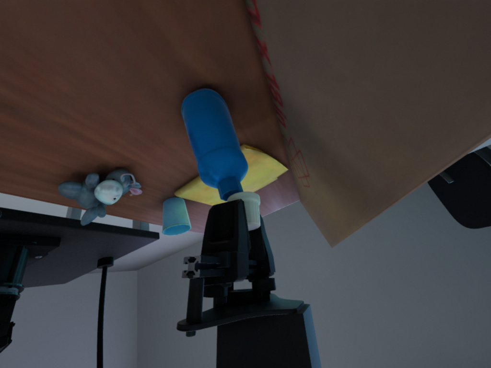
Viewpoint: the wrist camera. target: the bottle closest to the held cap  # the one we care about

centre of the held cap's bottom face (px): [243, 198]
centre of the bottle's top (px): [232, 195]
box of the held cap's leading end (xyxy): [227, 190, 259, 204]
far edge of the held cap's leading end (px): [244, 204]
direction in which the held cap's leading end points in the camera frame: [-0.11, -0.87, 0.49]
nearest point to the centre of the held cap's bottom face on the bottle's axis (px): [235, 205]
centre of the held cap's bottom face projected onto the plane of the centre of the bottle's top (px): [239, 188]

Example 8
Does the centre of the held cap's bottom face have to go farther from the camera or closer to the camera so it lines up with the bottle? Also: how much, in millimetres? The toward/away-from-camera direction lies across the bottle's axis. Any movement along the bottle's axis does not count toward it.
farther, 8.2 mm

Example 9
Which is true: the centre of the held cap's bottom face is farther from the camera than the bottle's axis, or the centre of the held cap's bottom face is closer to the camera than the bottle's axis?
closer

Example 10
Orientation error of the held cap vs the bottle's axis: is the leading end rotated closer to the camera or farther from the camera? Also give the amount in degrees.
0°

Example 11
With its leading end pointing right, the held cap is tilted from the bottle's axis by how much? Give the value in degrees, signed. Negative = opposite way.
11

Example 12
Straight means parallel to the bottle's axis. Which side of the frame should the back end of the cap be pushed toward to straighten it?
Right
